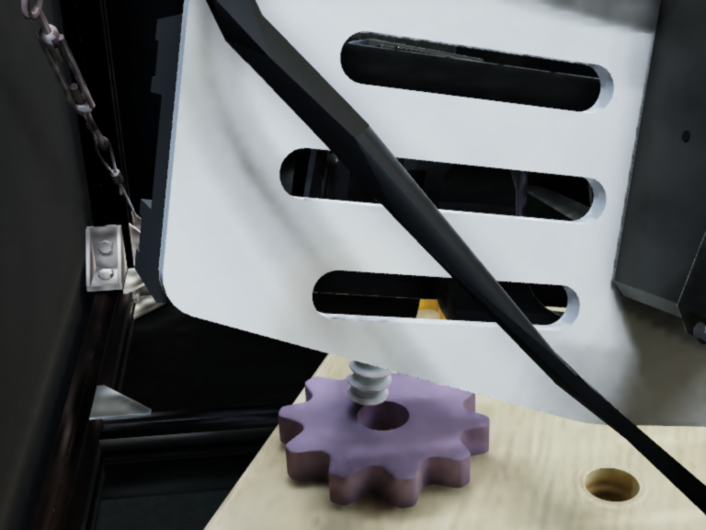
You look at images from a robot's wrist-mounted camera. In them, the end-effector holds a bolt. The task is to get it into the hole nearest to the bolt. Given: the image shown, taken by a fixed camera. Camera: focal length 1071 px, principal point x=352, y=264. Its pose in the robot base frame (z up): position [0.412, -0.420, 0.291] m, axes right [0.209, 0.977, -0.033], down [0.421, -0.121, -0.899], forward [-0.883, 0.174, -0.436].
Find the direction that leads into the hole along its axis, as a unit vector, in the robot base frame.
[0.00, 0.00, -1.00]

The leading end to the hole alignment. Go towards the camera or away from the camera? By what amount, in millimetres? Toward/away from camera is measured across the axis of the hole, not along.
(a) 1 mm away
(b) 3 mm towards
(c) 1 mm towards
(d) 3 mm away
b

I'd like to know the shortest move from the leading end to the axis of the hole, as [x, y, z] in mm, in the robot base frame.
[4.0, 3.5, 0.0]

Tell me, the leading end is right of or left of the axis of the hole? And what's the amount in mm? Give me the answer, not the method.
left, 4 mm

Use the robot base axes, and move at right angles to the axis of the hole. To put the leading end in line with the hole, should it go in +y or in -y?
+y

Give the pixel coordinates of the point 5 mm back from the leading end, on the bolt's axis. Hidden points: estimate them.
x=369, y=380

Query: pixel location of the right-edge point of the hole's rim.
x=409, y=414

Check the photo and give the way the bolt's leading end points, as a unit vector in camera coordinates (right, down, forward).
[-0.17, 0.90, 0.40]

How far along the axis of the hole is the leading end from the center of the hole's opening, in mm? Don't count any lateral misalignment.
4 mm

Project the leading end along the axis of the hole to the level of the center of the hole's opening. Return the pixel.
x=366, y=408
